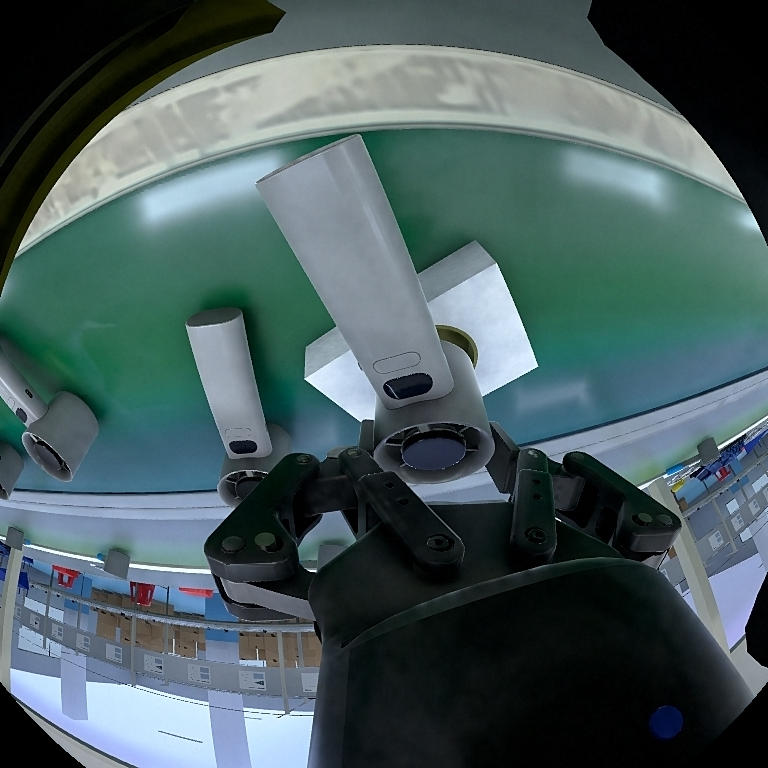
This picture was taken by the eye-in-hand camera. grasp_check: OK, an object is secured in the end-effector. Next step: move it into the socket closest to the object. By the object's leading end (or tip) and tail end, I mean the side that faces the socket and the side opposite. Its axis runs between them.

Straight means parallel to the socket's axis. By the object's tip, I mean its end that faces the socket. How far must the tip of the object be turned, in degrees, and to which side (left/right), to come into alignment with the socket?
8 degrees, left
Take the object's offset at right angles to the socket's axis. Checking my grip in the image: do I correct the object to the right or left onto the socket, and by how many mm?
Right, 3 mm
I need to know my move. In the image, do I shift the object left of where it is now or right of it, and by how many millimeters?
Right of it, 3 mm
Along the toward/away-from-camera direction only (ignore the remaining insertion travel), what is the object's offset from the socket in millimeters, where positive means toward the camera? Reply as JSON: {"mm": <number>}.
{"mm": 3}
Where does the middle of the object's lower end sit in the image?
(425, 375)
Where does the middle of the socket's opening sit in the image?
(428, 367)
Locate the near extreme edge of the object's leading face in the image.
(413, 339)
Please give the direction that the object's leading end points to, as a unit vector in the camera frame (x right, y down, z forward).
[0.00, -0.73, 0.68]
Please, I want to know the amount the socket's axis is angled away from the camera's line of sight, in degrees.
46°
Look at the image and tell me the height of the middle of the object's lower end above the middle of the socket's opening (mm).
8 mm
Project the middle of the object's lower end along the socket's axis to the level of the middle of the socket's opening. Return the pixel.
(422, 365)
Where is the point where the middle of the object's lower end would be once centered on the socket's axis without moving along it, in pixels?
(431, 377)
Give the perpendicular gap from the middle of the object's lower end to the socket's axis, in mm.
4 mm
